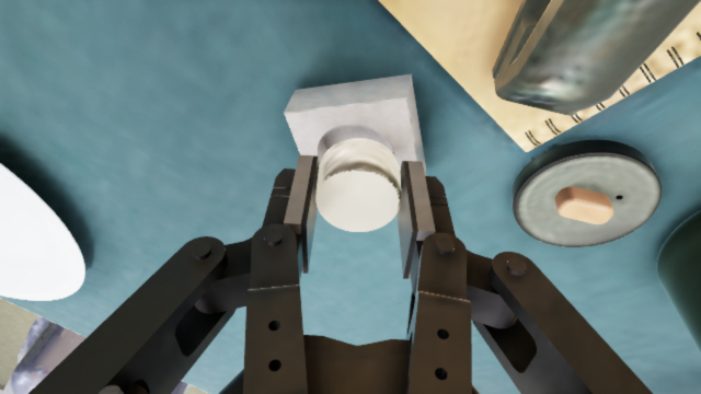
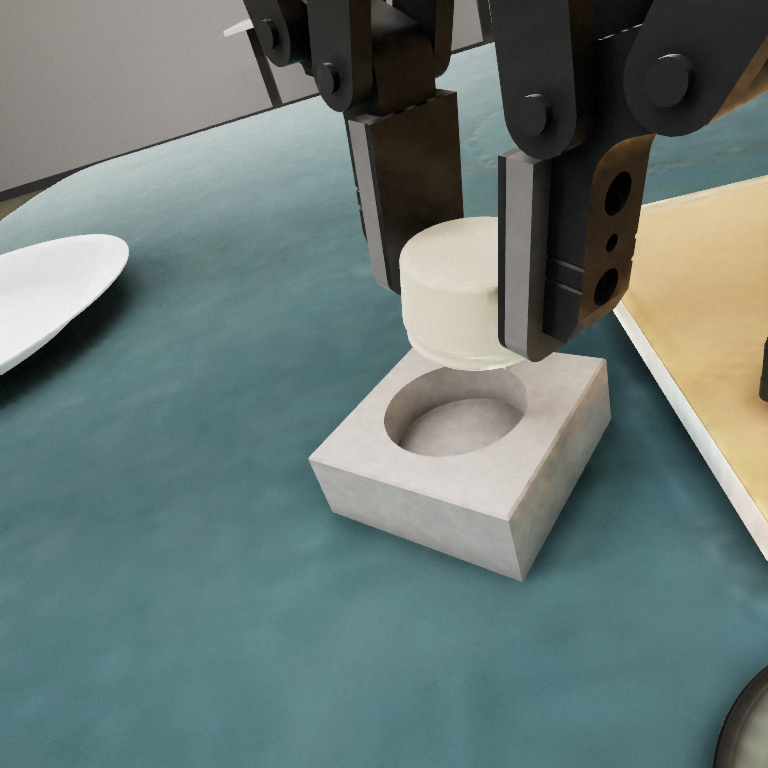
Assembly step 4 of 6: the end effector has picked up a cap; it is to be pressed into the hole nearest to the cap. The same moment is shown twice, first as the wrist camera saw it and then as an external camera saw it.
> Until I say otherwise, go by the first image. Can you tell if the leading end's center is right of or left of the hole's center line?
right
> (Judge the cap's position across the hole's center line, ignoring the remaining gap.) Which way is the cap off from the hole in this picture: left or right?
right
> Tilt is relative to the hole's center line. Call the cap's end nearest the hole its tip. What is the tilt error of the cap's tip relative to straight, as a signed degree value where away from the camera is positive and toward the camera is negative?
+5°
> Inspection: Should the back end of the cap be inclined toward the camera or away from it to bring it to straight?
The back end should be inclined 5° away from the camera.
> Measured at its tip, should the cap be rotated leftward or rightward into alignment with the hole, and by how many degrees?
Rightward, 8°
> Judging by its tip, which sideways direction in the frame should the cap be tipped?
Right
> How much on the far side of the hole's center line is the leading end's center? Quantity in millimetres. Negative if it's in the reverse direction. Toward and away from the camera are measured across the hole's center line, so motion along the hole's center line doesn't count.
-8.7
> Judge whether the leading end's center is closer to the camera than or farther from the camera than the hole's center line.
closer
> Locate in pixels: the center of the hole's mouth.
(355, 157)
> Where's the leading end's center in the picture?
(358, 170)
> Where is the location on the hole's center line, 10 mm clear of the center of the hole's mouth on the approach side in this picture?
(351, 172)
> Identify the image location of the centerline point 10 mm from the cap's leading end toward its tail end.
(358, 187)
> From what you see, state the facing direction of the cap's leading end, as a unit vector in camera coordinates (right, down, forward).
[0.02, -0.65, 0.76]
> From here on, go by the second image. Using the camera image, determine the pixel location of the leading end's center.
(477, 328)
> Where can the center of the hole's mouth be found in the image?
(454, 405)
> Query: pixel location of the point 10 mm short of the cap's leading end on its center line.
(476, 287)
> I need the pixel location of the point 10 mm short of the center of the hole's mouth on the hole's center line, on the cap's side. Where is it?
(444, 370)
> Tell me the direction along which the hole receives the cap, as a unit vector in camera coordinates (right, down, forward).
[0.27, 0.79, 0.55]
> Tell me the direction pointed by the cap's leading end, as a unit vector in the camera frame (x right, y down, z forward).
[0.12, 0.77, 0.63]
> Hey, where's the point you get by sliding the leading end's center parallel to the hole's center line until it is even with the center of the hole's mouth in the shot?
(491, 392)
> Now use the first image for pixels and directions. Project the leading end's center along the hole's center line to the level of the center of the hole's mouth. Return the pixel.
(365, 143)
